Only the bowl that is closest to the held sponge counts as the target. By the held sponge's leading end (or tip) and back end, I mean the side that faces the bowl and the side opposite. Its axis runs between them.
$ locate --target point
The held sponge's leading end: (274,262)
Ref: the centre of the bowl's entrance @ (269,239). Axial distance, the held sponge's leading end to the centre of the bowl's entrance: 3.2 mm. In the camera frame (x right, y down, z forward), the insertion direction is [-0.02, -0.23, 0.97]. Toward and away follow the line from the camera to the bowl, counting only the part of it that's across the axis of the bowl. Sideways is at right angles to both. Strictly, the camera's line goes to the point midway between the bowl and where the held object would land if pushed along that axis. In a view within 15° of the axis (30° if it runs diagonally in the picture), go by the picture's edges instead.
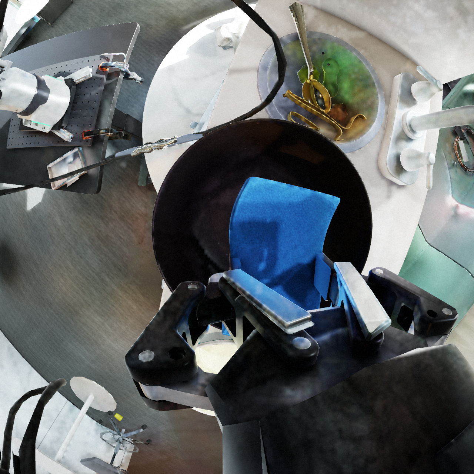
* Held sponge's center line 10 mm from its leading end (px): (277,267)
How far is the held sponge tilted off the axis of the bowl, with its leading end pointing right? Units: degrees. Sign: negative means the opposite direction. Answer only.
-3
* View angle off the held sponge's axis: 23°
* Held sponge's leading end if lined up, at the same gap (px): (269,240)
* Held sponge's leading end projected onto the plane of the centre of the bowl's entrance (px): (273,261)
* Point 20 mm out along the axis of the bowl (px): (273,246)
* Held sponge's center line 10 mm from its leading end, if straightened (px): (276,267)
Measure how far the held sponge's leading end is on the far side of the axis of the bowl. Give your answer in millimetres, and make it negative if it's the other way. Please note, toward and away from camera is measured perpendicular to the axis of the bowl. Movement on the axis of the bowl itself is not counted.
16.7
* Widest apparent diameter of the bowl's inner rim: 218 px
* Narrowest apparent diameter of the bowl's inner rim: 211 px
